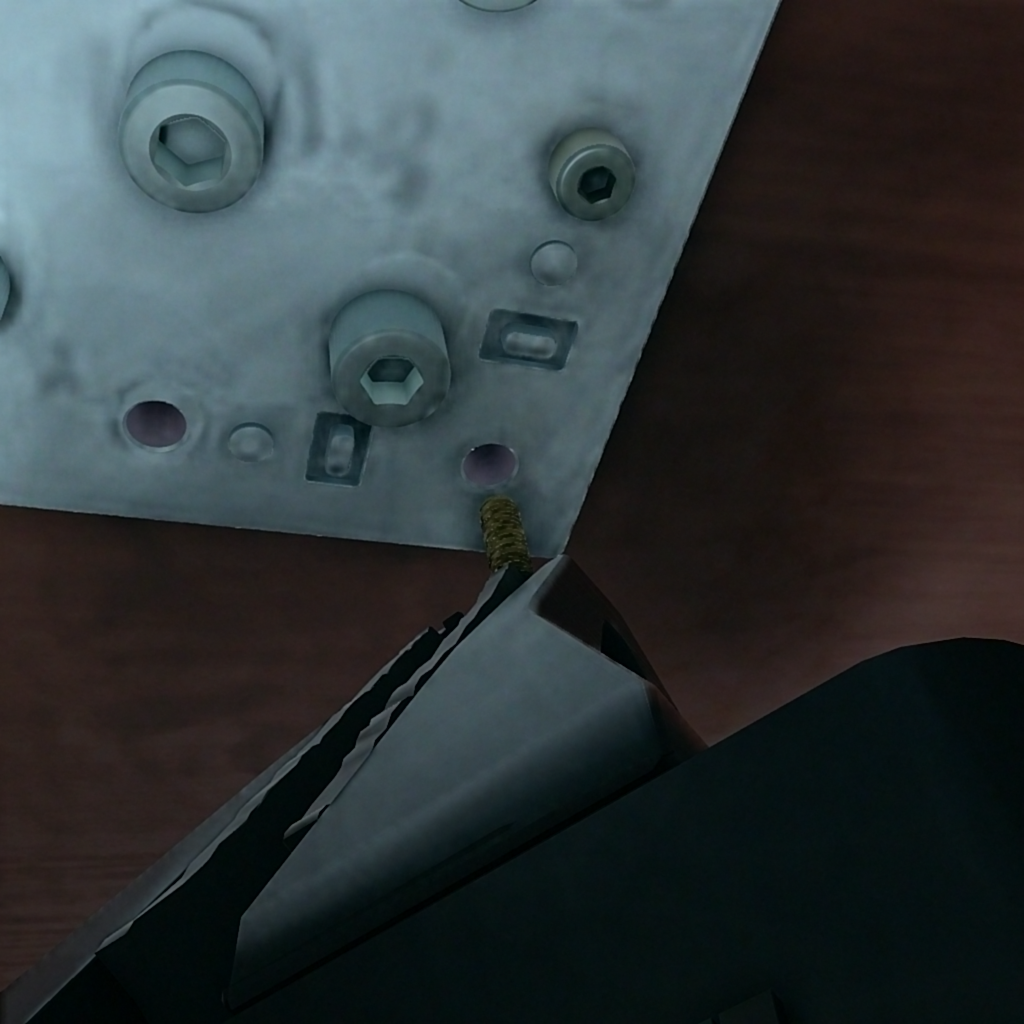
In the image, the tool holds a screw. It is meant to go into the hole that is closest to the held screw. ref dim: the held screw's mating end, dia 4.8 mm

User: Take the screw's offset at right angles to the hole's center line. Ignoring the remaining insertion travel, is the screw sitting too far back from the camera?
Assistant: Yes.
